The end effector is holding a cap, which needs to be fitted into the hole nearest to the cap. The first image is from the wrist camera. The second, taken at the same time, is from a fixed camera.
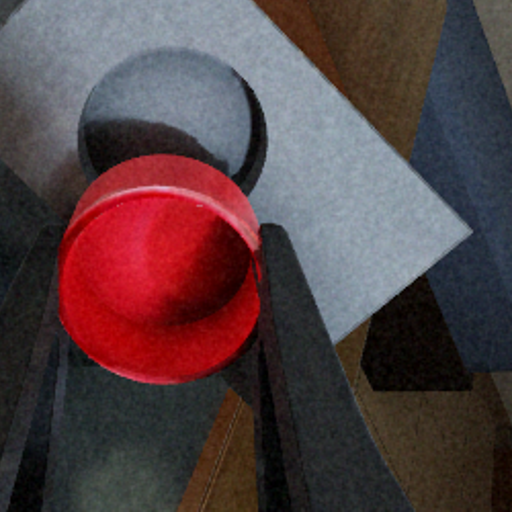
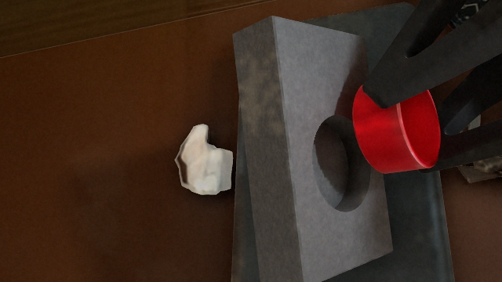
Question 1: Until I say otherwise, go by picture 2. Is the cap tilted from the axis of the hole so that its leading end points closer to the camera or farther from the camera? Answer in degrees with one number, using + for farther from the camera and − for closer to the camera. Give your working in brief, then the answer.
If it were straight, the cap would be seen about 59° from end-on
It's seen about 64° from end-on
Its tail end leans 64 - 59 = 5° farther from the camera, so its leading end points closer to the camera
Answer: -5

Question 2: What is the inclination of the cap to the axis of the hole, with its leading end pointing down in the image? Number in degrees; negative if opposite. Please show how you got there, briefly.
Leading end at (375, 128)
10 mm back along its center line: (404, 121)
If it were straight, that would be at (403, 123)
The difference has a component of 1.9 px up in the image
At about 3.15 px/mm, that's 1.9 / 3.15 = 0.6 mm
Its tail end leans asin(0.6 / 10) = 3° that way, so its leading end points down in the image
Answer: 3

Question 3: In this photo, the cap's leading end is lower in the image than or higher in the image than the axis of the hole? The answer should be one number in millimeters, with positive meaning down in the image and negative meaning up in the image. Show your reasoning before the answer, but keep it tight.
Leading end at (375, 128), hole at (343, 162)
Gap along the axis ≈ 6.3 mm
Pushed straight in, it lands at (359, 131)
Its miss has a component of 29.2 px up in the image
Scale that way ≈ 2.99 px/mm
Offset = 29.2 / 2.99 = 9.8 mm
Answer: -9.8

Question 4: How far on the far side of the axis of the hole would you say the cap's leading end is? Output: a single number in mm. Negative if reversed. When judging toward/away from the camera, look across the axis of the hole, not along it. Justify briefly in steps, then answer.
Picture 2: leading end at (375, 128), hole at (343, 162)
Picture 1: leading end at (163, 242), hole at (171, 141)
Let g be the gap along the axis, d the offset away from picture 2's camera, and s the offset downward in picture 2
s ≈ -9.8 mm
In picture 2 it looks 11.7 mm out along the axis: 0.82 g + 0.58 d + 0.02 s = 11.7
In picture 1 it looks -0.7 mm across the axis (right is positive): -0.67 d - 0.74 s = -0.7
Solving: g = 6.1 mm, d = 11.9 mm
Answer: 11.9
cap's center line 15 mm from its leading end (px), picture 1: (160, 289)
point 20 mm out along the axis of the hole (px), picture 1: (170, 172)
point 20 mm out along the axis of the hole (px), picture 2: (400, 156)
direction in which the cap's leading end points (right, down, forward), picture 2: [-0.72, 0.19, 0.67]
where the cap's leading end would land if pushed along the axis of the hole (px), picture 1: (164, 229)
